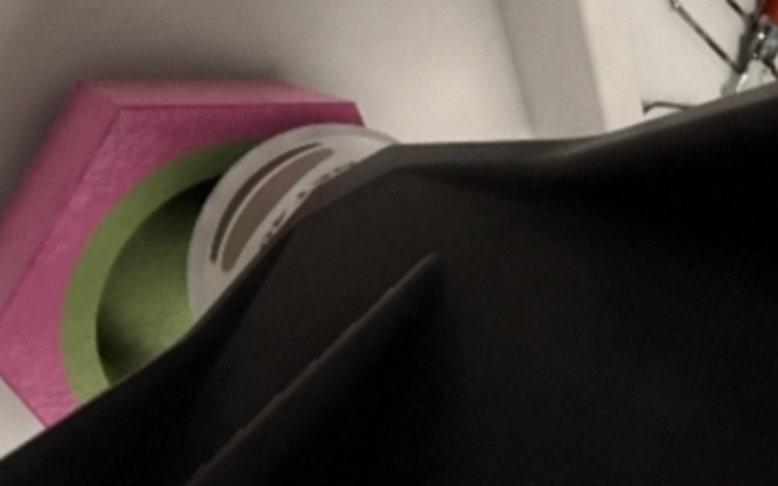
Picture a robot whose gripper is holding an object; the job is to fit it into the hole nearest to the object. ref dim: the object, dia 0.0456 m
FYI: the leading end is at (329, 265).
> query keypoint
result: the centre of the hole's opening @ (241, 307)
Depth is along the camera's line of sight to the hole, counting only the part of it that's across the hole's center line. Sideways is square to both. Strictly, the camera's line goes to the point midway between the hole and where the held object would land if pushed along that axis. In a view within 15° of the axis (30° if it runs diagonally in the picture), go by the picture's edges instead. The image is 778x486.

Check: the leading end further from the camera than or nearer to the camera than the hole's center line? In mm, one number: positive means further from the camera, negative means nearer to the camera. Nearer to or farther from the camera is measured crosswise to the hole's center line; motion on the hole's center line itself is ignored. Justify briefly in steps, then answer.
Leading end at (329, 265), hole at (241, 307)
Gap along the axis ≈ 8.5 mm
Pushed straight in, it lands at (304, 248)
Its miss has a component of 10.7 px further from the camera
Scale that way ≈ 4.89 px/mm
Offset = 10.7 / 4.89 = 2.2 mm
Answer: +2.2

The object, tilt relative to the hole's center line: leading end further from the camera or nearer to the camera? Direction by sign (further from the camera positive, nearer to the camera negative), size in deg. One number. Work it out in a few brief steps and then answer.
Leading end at (329, 265)
10 mm back along its center line: (352, 280)
If it were straight, that would be at (362, 288)
The difference has a component of 12.3 px nearer to the camera
At about 5.18 px/mm, that's 12.3 / 5.18 = 2.4 mm
Its tail end leans asin(2.4 / 10) = 14° that way, so its leading end points further from the camera
Answer: +14
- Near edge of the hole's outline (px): (136, 227)
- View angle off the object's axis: 24°
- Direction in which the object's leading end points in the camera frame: [-0.35, -0.12, 0.93]
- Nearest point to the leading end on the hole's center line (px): (263, 329)
